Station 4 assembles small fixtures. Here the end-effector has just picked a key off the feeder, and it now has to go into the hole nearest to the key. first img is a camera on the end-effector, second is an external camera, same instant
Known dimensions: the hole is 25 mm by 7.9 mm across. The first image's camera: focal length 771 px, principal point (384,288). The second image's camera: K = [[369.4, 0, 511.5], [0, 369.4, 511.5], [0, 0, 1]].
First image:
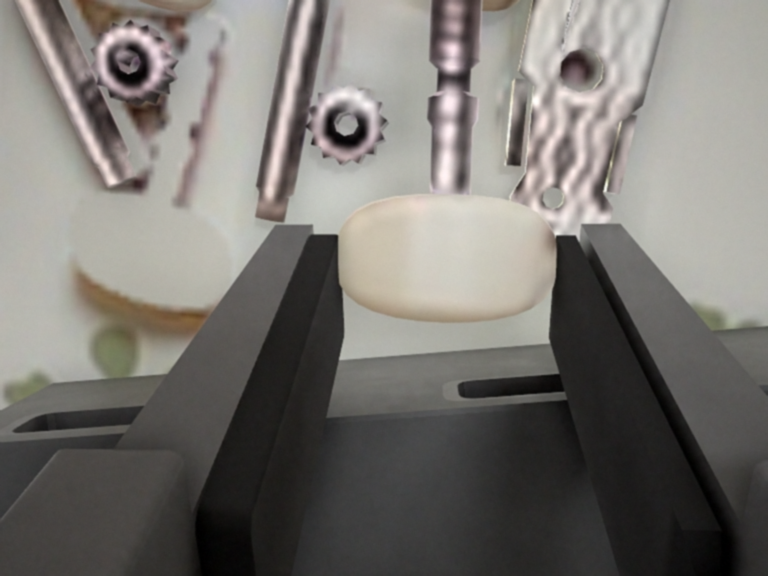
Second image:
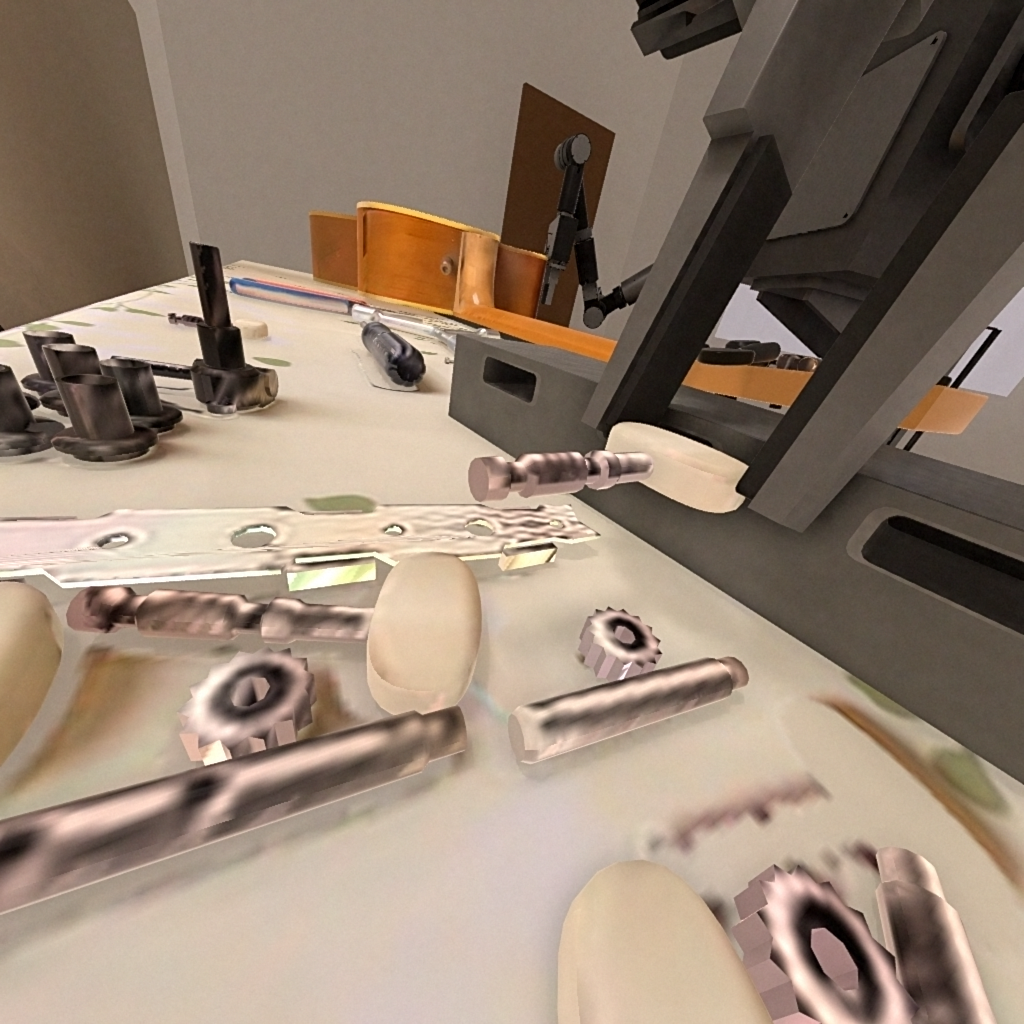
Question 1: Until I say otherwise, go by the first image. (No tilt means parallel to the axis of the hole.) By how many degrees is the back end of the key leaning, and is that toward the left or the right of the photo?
6°, toward the right.

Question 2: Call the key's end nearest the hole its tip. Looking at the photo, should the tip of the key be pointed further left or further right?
It should be pointed further right.

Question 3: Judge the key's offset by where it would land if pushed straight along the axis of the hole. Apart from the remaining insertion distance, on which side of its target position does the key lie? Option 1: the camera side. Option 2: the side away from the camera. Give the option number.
1

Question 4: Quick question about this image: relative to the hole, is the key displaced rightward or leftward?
It's displaced leftward.

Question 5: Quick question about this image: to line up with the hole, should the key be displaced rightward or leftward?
It should be displaced rightward.
